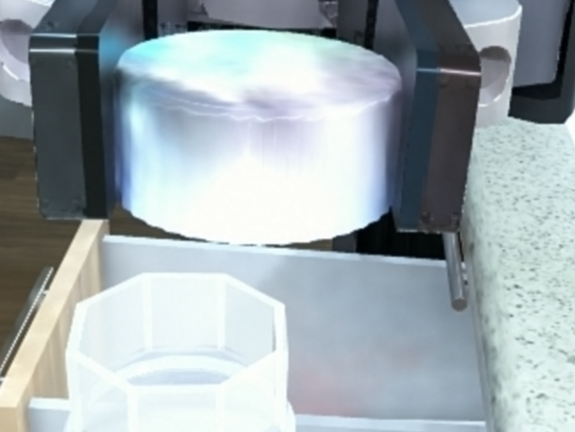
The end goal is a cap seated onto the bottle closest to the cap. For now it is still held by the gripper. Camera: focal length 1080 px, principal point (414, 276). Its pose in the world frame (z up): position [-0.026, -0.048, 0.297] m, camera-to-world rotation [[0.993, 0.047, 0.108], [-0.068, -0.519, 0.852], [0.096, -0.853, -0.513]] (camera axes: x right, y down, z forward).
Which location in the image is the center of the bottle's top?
(180, 328)

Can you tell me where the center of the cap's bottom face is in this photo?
(257, 186)

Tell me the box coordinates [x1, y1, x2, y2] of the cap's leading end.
[113, 138, 396, 247]

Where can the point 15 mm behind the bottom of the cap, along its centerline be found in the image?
(259, 65)

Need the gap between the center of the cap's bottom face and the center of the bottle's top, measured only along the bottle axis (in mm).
19 mm

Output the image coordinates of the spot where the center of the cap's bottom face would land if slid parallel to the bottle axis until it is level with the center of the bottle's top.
(254, 314)

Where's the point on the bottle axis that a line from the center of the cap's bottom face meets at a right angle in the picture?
(177, 196)

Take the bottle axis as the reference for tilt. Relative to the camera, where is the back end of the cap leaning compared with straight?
Away from the camera

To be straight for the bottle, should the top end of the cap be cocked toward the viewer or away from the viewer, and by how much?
Toward the viewer, 4°

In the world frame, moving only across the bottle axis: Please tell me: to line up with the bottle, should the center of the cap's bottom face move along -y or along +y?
-y

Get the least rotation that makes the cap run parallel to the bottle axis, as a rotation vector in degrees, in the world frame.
[4, 1, 0]

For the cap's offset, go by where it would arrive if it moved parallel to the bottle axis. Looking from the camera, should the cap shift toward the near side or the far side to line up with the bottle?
Near side

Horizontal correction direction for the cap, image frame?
left

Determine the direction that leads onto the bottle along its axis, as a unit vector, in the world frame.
[0.00, 0.00, -1.00]
